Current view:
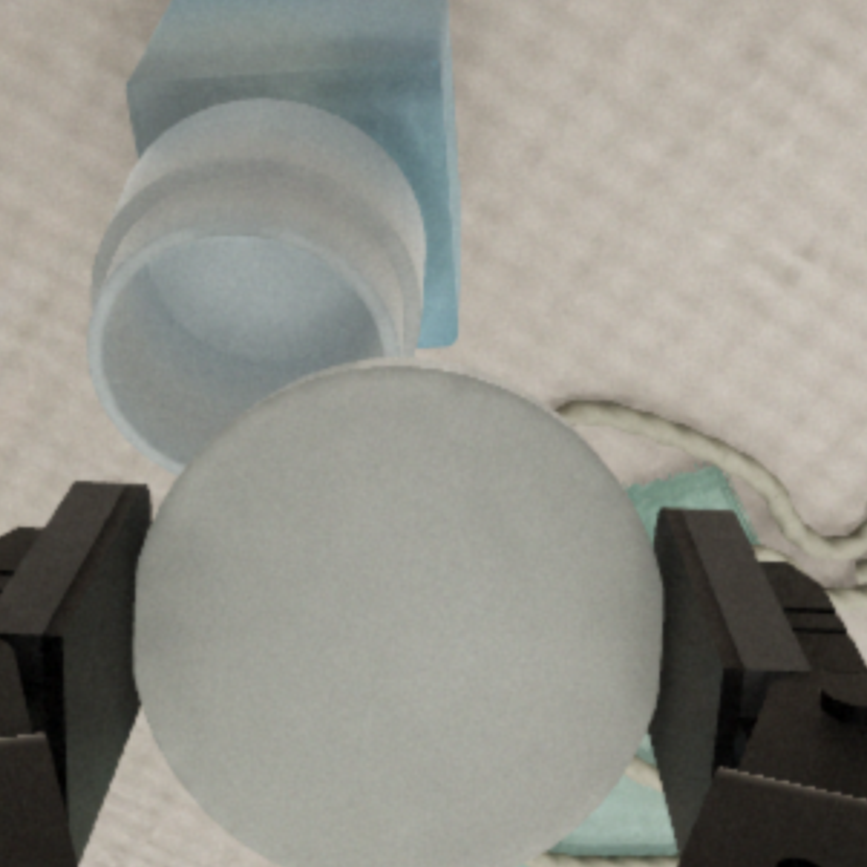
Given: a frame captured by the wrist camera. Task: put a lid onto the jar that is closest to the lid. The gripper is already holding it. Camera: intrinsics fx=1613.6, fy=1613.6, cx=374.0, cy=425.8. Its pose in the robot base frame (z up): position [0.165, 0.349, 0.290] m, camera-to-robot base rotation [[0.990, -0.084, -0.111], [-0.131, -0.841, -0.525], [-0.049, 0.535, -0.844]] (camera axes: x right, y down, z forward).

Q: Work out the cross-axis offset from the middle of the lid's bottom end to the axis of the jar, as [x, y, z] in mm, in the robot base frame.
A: [-26.2, -7.7, 0.0]
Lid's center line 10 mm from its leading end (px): (398, 617)
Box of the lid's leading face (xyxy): [161, 356, 644, 831]
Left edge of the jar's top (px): (83, 341)

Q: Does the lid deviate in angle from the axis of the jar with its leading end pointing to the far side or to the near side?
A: Far side
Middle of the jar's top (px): (242, 365)

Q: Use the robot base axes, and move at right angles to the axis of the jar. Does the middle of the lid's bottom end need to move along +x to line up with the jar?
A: No
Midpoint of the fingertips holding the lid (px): (398, 604)

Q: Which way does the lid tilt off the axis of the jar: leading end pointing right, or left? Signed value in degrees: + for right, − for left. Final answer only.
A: 3.8

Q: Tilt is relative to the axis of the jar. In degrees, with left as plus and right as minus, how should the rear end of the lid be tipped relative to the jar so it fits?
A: -3.8°
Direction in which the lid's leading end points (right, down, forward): [0.05, -0.09, 0.99]
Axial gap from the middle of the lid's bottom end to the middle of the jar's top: 65.9 mm
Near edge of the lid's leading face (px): (446, 359)

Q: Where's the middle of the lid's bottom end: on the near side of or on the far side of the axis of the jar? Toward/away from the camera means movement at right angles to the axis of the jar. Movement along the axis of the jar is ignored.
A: Near side

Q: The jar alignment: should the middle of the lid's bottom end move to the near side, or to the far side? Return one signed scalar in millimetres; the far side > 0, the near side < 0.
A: 14.6
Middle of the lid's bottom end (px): (401, 597)
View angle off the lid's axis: 11.5°

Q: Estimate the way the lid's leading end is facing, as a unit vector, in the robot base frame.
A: [-0.06, -0.45, -0.89]
